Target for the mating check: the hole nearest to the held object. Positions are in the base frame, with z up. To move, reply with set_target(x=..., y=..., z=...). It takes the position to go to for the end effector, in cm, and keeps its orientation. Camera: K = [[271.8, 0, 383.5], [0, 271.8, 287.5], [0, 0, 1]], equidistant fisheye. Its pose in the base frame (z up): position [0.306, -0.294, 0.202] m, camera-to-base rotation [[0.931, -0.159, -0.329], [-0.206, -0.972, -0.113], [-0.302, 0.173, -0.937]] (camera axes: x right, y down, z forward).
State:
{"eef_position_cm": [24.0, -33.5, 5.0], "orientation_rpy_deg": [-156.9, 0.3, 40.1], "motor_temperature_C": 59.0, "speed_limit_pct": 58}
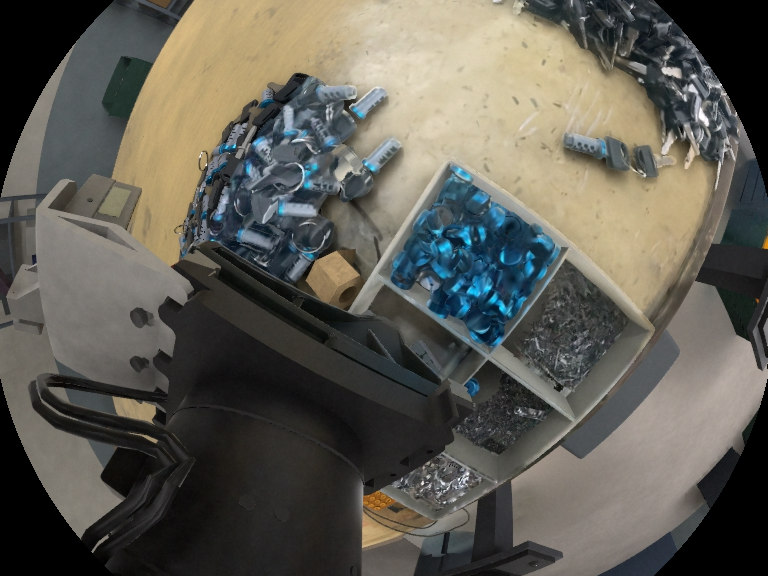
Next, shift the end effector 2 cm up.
set_target(x=24.0, y=-33.5, z=7.0)
